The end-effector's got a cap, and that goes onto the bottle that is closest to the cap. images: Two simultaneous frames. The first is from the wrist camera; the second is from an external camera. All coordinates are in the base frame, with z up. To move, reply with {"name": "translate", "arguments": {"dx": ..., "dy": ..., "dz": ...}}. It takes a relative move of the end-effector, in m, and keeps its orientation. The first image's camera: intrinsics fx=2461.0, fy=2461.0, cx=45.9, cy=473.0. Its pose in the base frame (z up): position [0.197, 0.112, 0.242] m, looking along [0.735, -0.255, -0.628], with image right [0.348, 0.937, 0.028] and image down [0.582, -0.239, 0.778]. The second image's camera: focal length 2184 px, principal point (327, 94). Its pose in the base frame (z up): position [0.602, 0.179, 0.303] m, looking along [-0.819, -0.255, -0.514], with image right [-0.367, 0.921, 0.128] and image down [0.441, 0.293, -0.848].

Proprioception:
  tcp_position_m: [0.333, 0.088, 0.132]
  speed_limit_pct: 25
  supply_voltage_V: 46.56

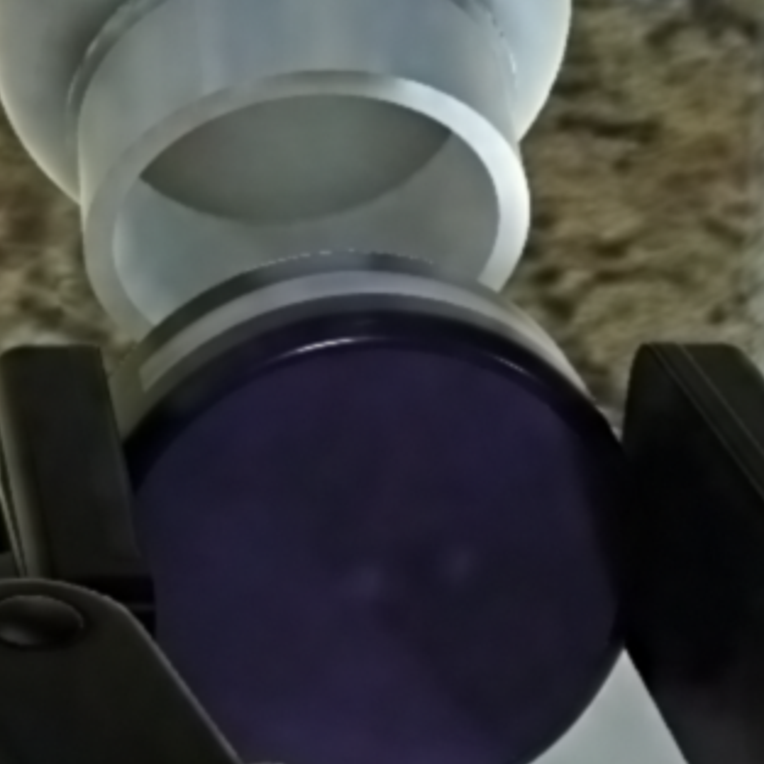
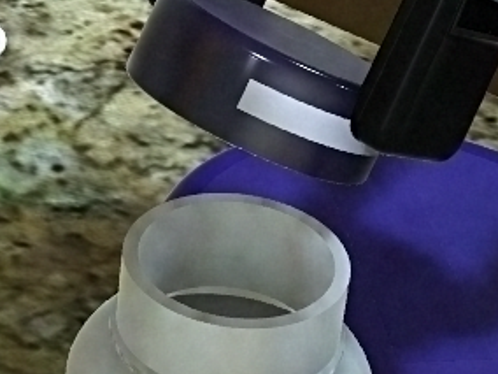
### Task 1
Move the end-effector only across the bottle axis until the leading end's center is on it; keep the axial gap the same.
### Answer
{"name": "translate", "arguments": {"dx": -0.002, "dy": 0.001, "dz": 0.000}}
